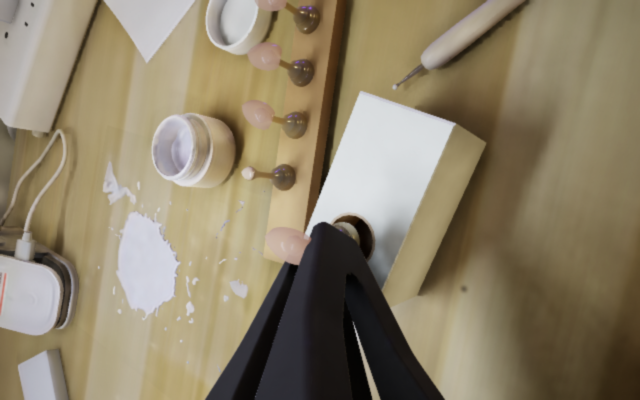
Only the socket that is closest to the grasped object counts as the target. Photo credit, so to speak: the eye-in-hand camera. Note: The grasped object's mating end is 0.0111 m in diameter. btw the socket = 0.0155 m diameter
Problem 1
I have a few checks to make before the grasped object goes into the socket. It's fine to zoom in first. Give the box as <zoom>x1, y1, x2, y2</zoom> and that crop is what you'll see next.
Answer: <zoom>240, 160, 400, 320</zoom>
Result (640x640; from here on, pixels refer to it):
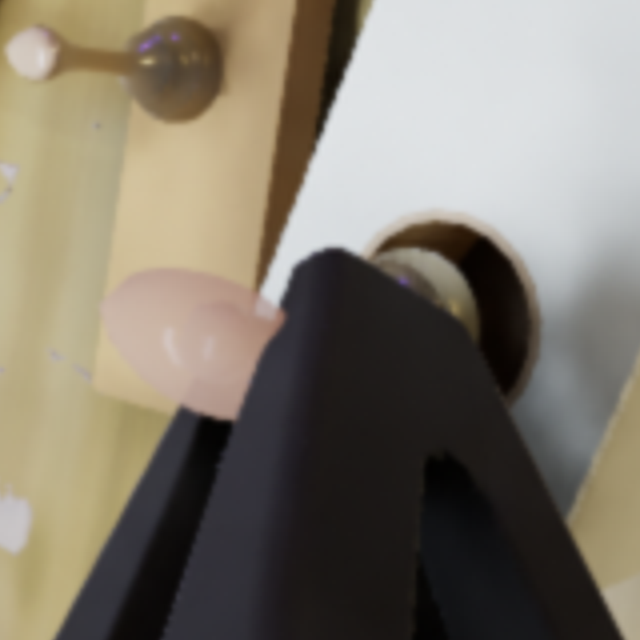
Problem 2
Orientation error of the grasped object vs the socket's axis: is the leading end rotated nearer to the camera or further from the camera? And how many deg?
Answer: nearer, 3.9°
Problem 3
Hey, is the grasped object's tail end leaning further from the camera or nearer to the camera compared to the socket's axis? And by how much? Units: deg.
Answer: further, 3.9°
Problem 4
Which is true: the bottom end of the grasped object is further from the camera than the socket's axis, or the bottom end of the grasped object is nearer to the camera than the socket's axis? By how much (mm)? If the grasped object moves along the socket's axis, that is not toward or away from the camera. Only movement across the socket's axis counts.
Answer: nearer, 0.4 mm
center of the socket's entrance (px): [437, 323]
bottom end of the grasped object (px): [416, 324]
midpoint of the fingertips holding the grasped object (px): [338, 321]
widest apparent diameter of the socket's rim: 206 px
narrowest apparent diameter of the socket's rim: 179 px
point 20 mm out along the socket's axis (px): [292, 338]
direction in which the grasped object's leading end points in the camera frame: [0.60, 0.02, 0.80]
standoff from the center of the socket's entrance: 3.9 mm
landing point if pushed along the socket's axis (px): [442, 322]
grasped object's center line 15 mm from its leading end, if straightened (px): [305, 336]
